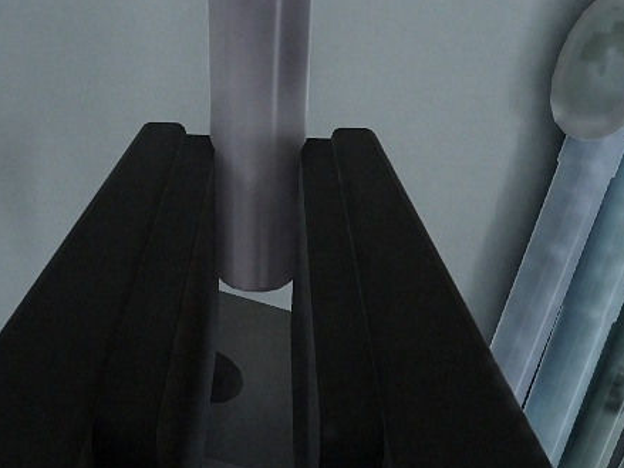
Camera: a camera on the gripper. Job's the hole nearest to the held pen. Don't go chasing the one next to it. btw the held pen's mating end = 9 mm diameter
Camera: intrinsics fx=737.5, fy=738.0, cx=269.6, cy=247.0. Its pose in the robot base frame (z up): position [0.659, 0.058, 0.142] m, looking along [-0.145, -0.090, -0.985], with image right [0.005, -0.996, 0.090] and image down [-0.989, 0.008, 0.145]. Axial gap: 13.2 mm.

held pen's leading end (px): (256,275)
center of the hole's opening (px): (198,371)
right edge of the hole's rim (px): (243,387)
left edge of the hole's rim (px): (153,356)
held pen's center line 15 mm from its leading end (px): (258,131)
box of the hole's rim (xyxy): [152, 343, 243, 403]
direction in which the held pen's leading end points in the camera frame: [-0.02, 0.91, 0.42]
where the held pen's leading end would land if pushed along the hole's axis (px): (219,377)
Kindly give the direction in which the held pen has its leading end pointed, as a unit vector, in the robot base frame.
[-0.96, -0.01, -0.28]
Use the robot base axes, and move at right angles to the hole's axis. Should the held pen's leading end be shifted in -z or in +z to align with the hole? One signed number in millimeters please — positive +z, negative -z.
0
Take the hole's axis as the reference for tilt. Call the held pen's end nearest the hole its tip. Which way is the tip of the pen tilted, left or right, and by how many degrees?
Right, 17 degrees
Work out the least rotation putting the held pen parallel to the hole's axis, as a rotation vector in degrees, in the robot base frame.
[5, -3, -16]
